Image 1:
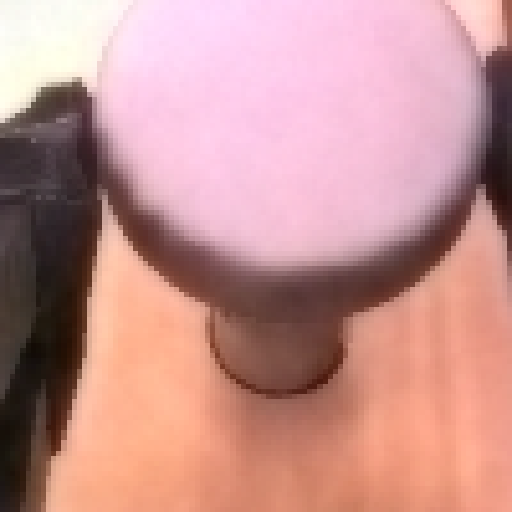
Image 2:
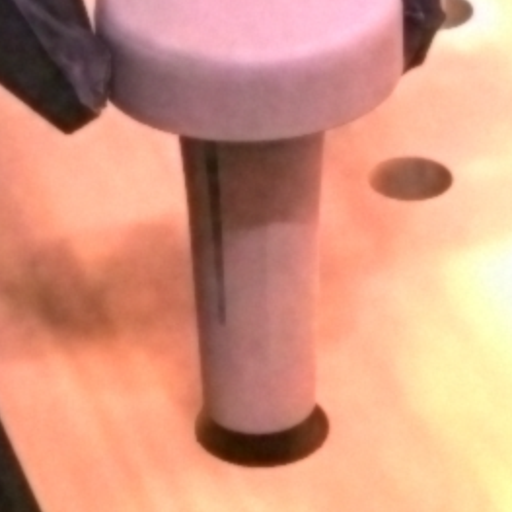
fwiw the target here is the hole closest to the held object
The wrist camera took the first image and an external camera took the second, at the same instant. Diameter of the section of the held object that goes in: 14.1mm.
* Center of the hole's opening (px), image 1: (279, 326)
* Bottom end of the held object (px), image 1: (276, 332)
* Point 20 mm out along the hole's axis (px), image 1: (281, 252)
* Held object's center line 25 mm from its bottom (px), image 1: (282, 239)
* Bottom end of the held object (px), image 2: (259, 402)
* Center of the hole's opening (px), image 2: (261, 426)
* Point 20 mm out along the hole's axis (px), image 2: (260, 289)
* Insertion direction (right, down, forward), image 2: [0.01, 0.81, 0.59]
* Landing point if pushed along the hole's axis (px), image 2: (259, 417)
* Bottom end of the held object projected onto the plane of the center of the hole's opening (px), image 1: (276, 340)
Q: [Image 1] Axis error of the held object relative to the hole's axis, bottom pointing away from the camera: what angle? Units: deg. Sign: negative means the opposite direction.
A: 1
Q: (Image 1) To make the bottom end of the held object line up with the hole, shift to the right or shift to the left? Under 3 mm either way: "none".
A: none
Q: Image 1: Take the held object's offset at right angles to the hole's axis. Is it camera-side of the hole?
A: Yes.
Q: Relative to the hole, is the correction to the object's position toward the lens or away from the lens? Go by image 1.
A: Away from the lens
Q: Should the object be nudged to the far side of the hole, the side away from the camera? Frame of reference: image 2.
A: No
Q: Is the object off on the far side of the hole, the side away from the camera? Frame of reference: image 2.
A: Yes
